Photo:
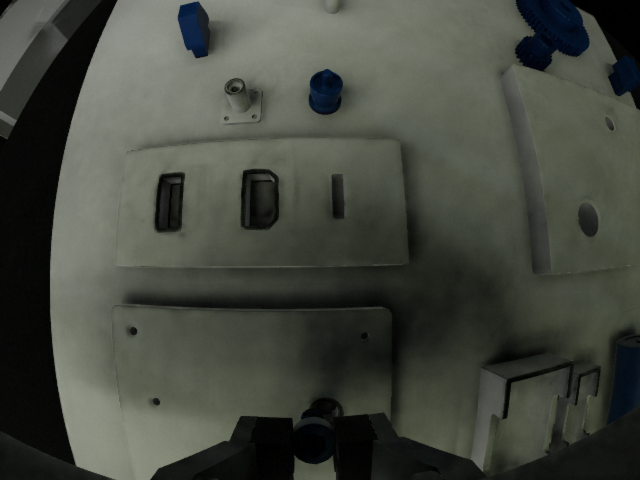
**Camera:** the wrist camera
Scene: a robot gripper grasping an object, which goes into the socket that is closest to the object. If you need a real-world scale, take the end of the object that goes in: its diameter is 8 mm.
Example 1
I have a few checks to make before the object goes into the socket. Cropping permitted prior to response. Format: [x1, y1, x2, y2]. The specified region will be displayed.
[260, 360, 380, 480]
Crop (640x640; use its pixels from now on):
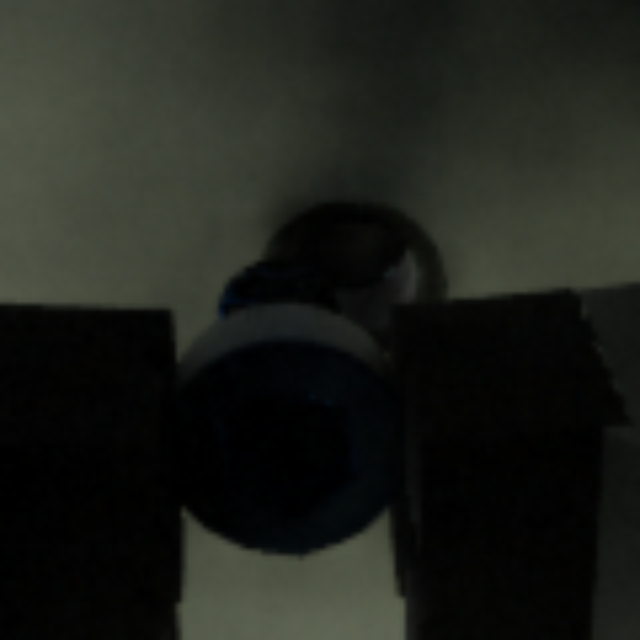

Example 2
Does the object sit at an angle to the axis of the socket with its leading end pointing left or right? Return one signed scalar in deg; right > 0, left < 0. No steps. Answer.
-1

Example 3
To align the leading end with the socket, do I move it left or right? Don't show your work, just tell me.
Right

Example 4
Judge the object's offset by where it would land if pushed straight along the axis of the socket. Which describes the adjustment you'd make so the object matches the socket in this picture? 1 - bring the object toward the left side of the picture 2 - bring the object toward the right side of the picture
2

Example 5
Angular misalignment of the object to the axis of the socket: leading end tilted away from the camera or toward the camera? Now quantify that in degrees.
10° away

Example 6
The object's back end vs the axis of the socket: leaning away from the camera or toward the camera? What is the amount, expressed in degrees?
10° toward
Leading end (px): [278, 312]
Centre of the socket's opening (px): [352, 282]
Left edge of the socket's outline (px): [284, 286]
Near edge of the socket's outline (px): [348, 222]
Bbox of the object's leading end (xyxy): [217, 256, 339, 368]
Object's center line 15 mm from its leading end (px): [282, 378]
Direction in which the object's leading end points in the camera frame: [-0.04, 0.29, 0.96]

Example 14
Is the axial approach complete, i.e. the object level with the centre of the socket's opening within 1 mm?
No
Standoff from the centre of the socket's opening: 5.8 mm
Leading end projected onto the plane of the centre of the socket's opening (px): [278, 279]
